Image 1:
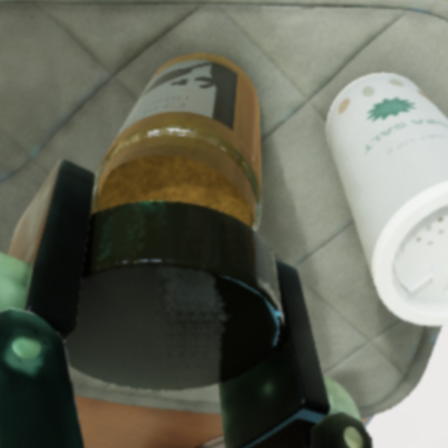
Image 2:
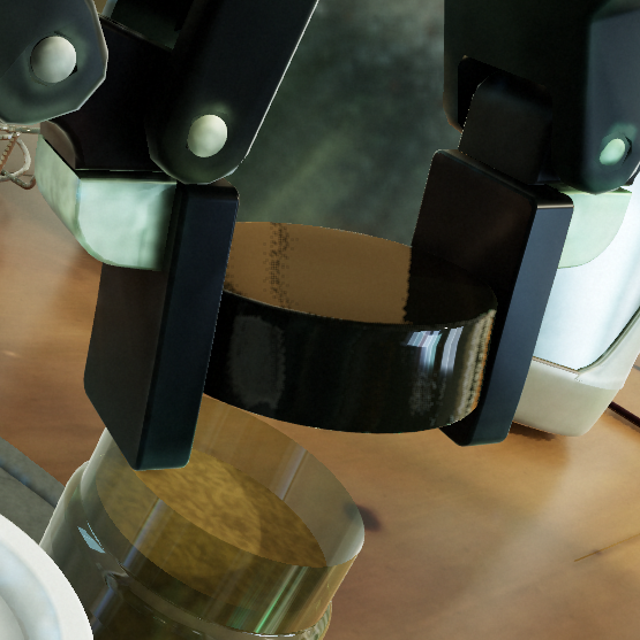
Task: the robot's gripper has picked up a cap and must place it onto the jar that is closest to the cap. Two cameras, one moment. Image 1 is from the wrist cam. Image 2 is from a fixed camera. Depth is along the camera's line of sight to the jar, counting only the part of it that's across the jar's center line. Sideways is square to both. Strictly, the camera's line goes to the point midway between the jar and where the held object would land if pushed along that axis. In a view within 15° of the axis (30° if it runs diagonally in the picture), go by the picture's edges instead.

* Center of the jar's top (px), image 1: [173, 215]
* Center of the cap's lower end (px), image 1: [161, 280]
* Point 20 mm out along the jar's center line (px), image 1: [160, 261]
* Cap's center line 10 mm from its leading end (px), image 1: [160, 322]
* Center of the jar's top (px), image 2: [212, 518]
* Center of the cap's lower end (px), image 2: [311, 360]
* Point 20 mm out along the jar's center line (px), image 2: [269, 406]
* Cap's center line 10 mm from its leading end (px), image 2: [322, 291]
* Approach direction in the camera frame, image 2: [-0.38, 0.88, 0.28]
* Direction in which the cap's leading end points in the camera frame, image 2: [-0.10, 0.97, 0.24]
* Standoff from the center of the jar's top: 30 mm
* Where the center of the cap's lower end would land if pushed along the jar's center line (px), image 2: [221, 533]
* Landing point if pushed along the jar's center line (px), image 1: [180, 206]
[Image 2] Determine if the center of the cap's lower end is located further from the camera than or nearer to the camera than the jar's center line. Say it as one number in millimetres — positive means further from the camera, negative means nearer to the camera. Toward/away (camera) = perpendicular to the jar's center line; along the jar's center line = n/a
-2
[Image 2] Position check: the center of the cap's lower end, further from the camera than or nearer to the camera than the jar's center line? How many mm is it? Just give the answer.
Nearer, 2 mm
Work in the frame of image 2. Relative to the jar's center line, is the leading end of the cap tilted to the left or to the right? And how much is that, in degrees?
Right, 17 degrees
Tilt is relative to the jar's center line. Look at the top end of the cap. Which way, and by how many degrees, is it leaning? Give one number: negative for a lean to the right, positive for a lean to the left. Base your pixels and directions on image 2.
+17°
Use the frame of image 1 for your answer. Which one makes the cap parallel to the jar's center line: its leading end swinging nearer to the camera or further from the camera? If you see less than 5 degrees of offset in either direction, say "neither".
Further
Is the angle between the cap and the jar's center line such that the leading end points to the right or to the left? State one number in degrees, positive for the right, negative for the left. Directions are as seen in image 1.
-10
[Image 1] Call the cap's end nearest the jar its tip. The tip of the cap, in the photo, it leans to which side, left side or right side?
left
